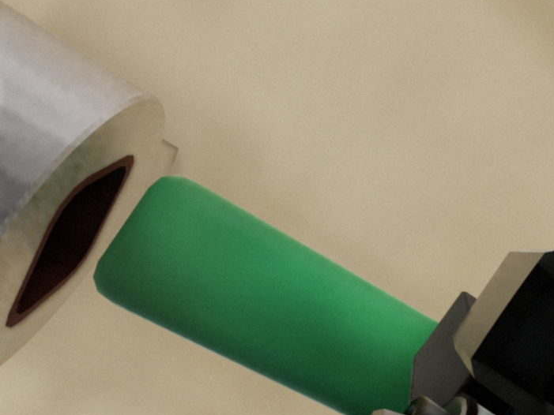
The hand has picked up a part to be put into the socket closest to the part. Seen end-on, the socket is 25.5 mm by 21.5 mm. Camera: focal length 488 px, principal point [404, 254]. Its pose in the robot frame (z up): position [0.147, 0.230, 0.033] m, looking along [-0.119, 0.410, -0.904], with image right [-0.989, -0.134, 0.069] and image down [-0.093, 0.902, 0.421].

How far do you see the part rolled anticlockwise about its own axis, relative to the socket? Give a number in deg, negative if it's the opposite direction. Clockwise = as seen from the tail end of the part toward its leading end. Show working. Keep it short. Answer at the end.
Across its leading end, its midline runs from [89, 276] to [159, 175]
Matched to the socket, that would run from [103, 269] to [149, 176]
So it's rolled about 32° clockwise
Answer: -32
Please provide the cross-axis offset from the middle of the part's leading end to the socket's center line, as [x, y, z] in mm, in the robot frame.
[2.3, 4.4, 2.8]
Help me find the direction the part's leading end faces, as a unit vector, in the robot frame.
[0.89, -0.46, -0.02]
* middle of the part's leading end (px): [125, 224]
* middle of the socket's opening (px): [75, 237]
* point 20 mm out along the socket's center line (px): [187, 293]
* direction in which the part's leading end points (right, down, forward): [-0.82, -0.50, -0.28]
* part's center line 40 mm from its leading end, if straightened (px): [325, 329]
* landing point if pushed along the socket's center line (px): [94, 208]
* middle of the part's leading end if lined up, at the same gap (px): [106, 252]
